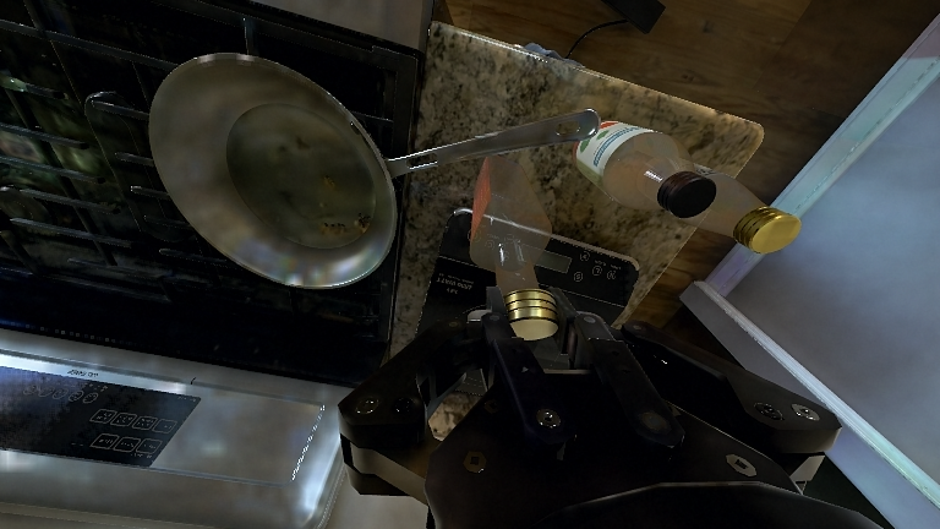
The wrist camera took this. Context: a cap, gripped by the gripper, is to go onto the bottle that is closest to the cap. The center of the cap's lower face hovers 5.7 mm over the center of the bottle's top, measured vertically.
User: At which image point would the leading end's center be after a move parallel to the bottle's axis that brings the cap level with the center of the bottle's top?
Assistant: [524, 295]

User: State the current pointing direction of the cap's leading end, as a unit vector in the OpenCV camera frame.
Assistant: [0.01, -0.82, 0.58]

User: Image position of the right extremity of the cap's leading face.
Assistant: [554, 299]

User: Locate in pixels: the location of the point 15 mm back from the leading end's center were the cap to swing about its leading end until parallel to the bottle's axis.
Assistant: [530, 321]

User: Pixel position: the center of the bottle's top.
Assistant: [518, 296]

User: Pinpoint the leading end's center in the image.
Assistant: [526, 302]

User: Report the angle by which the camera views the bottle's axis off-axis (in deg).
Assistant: 40°

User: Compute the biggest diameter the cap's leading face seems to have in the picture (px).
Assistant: 56 px

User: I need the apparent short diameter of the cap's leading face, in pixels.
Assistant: 26 px

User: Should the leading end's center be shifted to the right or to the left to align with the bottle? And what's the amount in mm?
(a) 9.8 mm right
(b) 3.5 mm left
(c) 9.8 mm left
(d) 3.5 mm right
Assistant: b

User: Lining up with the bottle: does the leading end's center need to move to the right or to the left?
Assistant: left

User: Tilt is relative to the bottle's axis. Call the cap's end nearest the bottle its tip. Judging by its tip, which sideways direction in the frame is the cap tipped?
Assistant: Right

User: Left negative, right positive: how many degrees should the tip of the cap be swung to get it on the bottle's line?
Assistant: -4°

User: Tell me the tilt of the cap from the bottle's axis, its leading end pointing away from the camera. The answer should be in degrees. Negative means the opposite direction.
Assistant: -21

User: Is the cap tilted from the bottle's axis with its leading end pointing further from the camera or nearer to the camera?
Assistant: nearer
